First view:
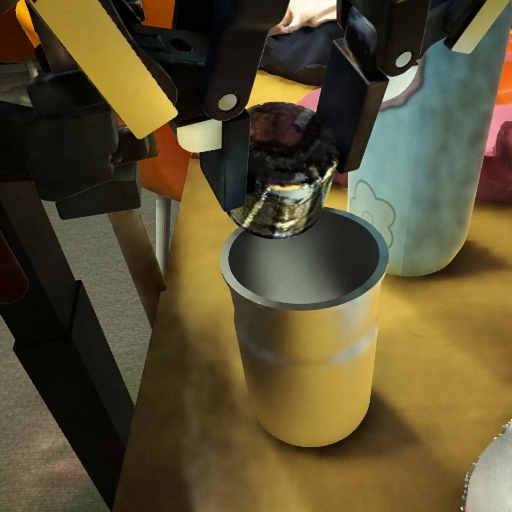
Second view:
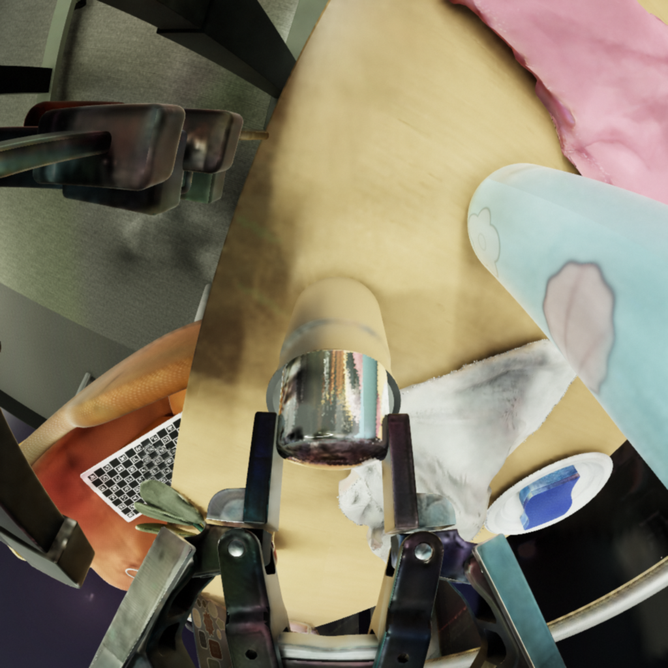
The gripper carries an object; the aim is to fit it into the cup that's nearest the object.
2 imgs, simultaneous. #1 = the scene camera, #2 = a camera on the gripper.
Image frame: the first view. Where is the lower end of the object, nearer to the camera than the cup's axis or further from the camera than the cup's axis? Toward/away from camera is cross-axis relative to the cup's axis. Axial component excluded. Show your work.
The first view: leading end at (272, 197), cup at (302, 252)
The second view: leading end at (334, 376), cup at (333, 405)
Let g be the gap along the axis, d the offset away from the first view's camera, and s the offset to the right in the first view
s ≈ -9.2 mm
In the first view it looks 20.7 mm out along the axis: 0.78 g + 0.62 d + 0.02 s = 20.7
In the second view it looks -10.6 mm out along the axis: 0.69 g - 0.67 d + 0.28 s = -10.6
Solving: g = 9.5 mm, d = 21.7 mm
So: Further
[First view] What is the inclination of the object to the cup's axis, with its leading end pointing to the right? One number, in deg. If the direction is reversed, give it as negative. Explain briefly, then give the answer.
Leading end at (272, 197)
30 mm back along its center line: (282, 139)
If it were straight, that would be at (266, 120)
The difference has a component of 14.9 px to the right
At about 3.08 px/mm, that's 14.9 / 3.08 = 4.8 mm
Its back end leans asin(4.8 / 30) = 9° that way, so its leading end points to the left
So: -9
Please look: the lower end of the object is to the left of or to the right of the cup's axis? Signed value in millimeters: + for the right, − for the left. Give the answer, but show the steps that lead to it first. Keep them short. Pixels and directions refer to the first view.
Leading end at (272, 197), cup at (302, 252)
Gap along the axis ≈ 9.4 mm
Pushed straight in, it lands at (274, 218)
Its miss has a component of 25.3 px to the left
Scale that way ≈ 2.75 px/mm
Offset = 25.3 / 2.75 = 9.2 mm
So: -9.2
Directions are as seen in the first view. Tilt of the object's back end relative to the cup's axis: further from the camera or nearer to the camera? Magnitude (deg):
Nearer, 20°
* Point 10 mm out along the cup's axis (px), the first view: (301, 228)
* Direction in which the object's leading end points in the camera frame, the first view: [-0.07, 0.52, 0.85]
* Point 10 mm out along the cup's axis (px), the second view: (332, 422)
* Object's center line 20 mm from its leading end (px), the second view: (333, 428)
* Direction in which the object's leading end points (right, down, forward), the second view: [0.03, -0.81, 0.59]
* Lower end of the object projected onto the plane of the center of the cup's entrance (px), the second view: (335, 361)
